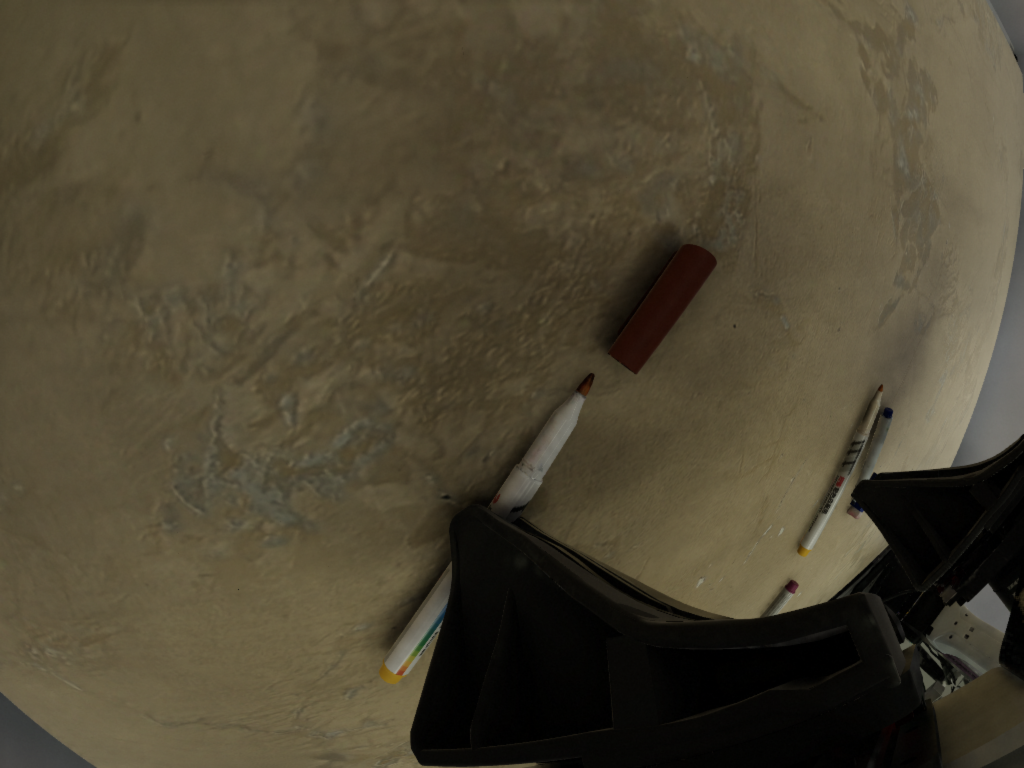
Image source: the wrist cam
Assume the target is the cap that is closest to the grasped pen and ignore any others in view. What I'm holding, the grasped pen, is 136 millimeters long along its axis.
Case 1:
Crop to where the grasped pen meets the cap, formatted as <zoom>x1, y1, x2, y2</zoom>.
<zoom>510, 270, 670, 430</zoom>
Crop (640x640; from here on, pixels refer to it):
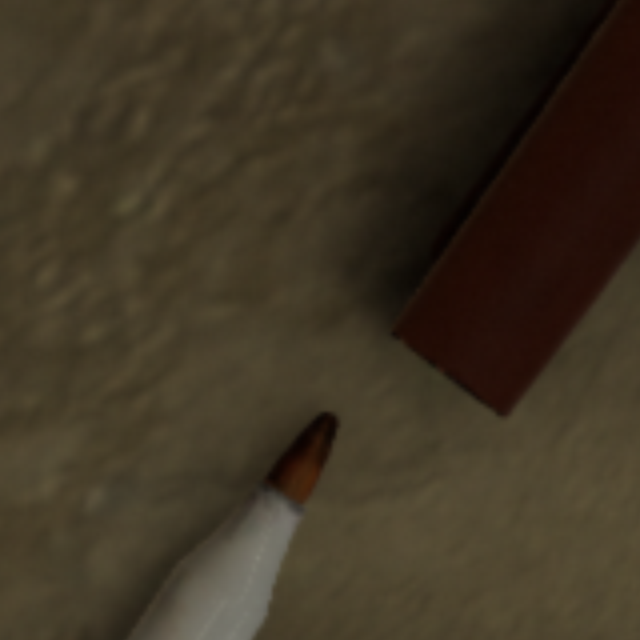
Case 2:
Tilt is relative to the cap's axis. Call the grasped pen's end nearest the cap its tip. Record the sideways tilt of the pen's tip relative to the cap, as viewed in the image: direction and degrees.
Left, 5°
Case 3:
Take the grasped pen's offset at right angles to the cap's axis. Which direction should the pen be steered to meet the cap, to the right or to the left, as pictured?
It should be steered to the right.
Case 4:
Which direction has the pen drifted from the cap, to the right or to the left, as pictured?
It has drifted to the left.
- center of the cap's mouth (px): x=447, y=375
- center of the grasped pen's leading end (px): x=333, y=413
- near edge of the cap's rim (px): x=449, y=374
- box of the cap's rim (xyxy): [397, 337, 497, 413]
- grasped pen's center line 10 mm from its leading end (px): x=263, y=524
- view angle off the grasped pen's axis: 87°
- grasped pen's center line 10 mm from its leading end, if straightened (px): x=254, y=518
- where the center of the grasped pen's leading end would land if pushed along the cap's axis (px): x=391, y=335
